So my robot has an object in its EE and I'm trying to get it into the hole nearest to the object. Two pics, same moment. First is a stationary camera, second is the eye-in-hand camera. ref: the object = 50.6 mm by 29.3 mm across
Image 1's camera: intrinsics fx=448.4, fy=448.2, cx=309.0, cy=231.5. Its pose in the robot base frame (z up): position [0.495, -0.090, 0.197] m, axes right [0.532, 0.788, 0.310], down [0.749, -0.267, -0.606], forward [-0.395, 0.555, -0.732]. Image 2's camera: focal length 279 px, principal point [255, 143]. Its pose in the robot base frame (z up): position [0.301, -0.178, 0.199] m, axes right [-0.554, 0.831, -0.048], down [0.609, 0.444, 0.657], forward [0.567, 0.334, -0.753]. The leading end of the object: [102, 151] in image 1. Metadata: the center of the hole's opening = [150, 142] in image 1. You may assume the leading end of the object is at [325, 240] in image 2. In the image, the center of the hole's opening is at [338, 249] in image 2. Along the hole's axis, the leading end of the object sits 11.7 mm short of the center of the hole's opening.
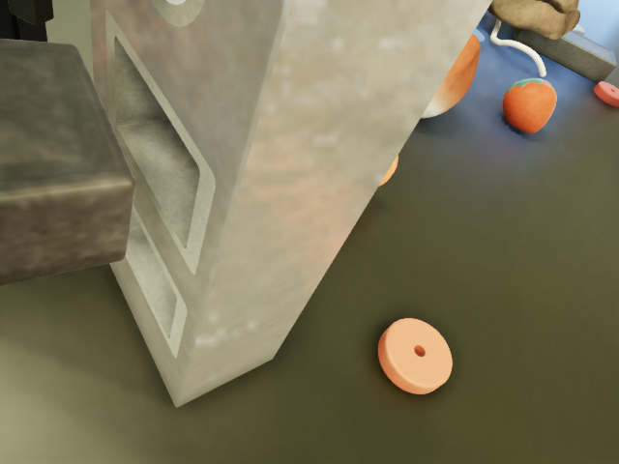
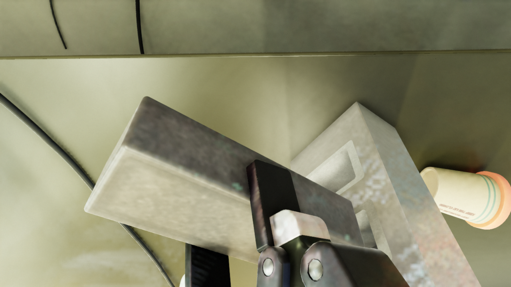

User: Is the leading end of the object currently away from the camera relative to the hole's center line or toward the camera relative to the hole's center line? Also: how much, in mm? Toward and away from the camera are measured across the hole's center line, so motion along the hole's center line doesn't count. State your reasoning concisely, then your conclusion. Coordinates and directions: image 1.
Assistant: Image 1: leading end at [102, 151], hole at [150, 142]
Image 2: leading end at [325, 240], hole at [338, 249]
Let g be the gap along the axis, d the offset away from image 1's camera, and s the offset downward in image 1
s ≈ 0.2 mm
In image 1 it looks 11.8 mm out along the axis: 0.95 g + 0.3 d = 11.8
In image 2 it looks -2.1 mm across the axis (down is positive): -0.99 d - 0.11 s = -2.1
Solving: g = 11.8 mm, d = 2.1 mm
Final answer: away, 2.1 mm
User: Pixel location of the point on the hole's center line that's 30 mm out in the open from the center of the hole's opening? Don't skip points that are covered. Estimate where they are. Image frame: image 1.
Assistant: [20, 163]
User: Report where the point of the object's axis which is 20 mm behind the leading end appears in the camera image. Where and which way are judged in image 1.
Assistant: [9, 157]
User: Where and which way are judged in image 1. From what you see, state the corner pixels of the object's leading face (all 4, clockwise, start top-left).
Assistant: [77, 41], [141, 182], [127, 262], [75, 129]
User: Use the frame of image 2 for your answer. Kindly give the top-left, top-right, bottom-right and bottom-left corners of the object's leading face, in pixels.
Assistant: [294, 233], [352, 200], [367, 248], [299, 278]
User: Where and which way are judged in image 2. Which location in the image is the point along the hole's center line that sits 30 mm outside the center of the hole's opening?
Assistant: [300, 233]
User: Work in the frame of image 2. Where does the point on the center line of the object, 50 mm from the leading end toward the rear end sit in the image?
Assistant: [258, 213]
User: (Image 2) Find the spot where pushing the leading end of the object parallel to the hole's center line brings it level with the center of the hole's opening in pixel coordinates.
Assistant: [339, 246]
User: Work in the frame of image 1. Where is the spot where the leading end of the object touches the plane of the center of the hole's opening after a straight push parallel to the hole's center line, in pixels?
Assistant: [148, 144]
